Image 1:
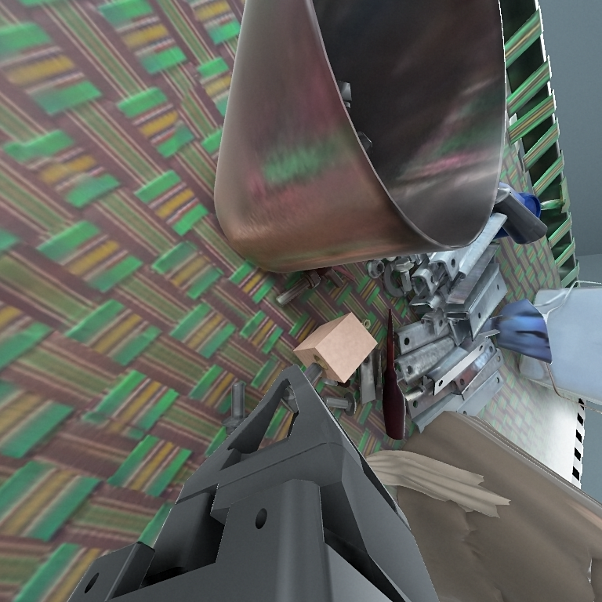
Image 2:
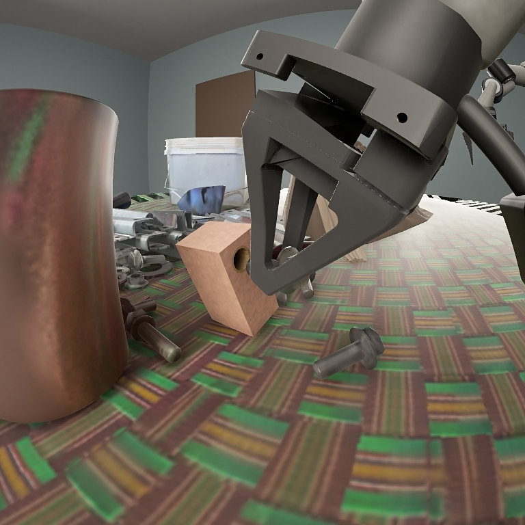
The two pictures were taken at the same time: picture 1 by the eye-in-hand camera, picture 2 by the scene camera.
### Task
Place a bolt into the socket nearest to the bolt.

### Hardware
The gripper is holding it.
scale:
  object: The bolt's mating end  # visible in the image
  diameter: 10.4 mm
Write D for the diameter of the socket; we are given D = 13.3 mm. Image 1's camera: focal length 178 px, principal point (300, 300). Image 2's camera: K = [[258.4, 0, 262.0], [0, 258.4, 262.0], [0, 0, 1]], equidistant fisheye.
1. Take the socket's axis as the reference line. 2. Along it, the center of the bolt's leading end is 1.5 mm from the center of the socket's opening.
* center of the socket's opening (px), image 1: (320, 361)

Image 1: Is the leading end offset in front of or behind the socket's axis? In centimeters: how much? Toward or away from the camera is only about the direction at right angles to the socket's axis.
0.76 cm behind

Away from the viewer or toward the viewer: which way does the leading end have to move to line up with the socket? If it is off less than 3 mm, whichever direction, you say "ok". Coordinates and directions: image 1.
toward
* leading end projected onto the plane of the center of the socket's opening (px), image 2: (248, 266)
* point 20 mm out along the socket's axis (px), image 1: (301, 381)
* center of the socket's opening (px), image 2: (241, 259)
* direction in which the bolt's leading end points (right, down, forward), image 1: [0.67, -0.57, 0.48]
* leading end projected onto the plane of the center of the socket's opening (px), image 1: (319, 364)
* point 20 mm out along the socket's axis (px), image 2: (269, 265)
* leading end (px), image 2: (250, 266)
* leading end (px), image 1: (318, 366)

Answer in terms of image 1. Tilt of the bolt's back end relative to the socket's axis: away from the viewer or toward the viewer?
toward
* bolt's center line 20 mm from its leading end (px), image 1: (301, 386)
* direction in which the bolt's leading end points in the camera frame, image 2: [-0.78, -0.06, 0.63]

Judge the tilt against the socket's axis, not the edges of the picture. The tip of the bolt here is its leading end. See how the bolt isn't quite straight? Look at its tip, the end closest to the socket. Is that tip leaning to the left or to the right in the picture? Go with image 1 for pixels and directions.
Left

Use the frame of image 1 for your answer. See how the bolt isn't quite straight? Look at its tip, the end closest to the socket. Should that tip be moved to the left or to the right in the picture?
Right
